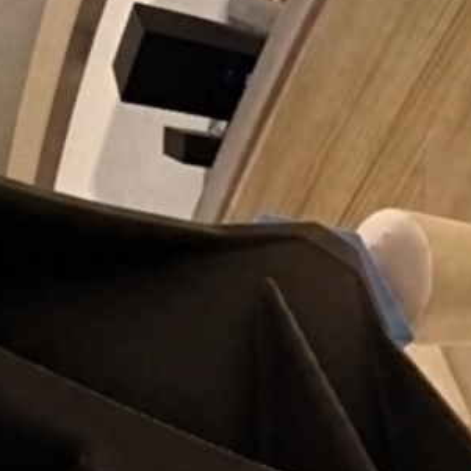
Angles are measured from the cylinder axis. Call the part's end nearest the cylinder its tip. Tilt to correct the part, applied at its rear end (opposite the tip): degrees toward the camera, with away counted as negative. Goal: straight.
-15°
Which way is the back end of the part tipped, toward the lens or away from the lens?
Toward the lens
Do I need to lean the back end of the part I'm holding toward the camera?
No.
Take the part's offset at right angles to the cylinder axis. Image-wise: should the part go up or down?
Up
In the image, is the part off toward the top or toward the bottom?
Bottom
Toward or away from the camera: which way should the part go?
Toward the camera
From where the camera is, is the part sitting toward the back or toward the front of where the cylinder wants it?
back
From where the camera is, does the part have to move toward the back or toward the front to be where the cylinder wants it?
front
